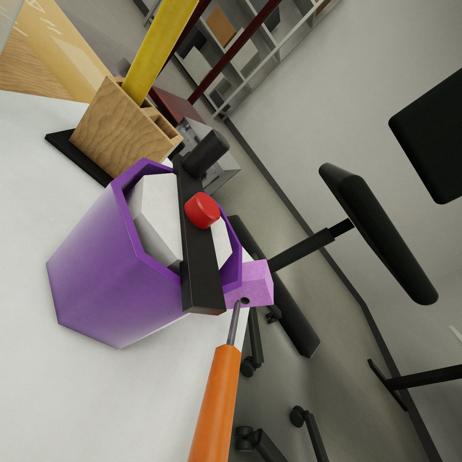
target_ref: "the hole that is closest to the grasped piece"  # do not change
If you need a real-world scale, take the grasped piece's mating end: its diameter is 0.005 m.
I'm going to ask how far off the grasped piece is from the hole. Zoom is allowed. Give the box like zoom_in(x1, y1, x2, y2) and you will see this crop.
zoom_in(170, 260, 270, 360)
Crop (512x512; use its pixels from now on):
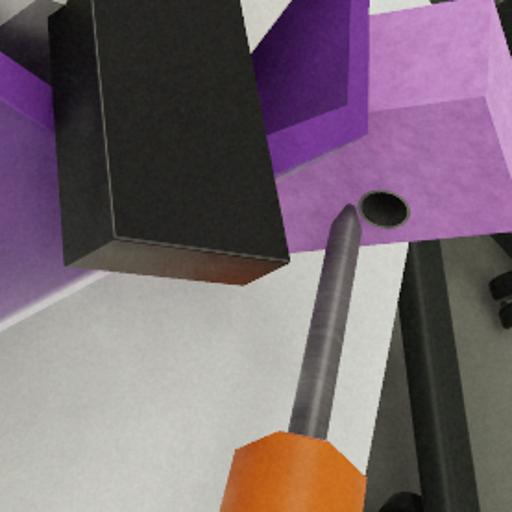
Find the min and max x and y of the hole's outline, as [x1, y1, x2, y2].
[361, 192, 407, 226]
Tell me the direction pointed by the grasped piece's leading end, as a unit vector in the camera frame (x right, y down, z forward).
[0.17, -0.42, 0.89]
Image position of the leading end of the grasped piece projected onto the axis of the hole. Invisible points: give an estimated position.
(382, 221)
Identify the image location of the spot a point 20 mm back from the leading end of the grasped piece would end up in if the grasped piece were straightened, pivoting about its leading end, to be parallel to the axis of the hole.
(330, 312)
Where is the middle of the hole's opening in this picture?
(384, 209)
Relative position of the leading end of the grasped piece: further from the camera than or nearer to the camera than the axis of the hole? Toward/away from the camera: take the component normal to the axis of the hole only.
Nearer
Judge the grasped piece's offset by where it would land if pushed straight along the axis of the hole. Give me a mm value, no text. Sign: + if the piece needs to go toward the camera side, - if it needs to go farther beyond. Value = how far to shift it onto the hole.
-2
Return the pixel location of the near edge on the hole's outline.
(387, 192)
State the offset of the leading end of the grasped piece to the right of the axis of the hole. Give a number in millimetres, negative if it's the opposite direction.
-5
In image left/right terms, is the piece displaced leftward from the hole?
Yes
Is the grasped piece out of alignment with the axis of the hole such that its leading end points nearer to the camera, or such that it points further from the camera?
Further
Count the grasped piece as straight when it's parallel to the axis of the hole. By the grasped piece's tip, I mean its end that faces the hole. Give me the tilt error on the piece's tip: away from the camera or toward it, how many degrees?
Away from the camera, 3°
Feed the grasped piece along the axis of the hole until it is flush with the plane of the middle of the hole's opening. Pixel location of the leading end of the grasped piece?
(352, 195)
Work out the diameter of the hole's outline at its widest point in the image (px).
46
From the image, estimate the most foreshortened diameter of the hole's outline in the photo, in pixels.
33
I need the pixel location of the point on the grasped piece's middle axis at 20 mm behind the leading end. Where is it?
(331, 308)
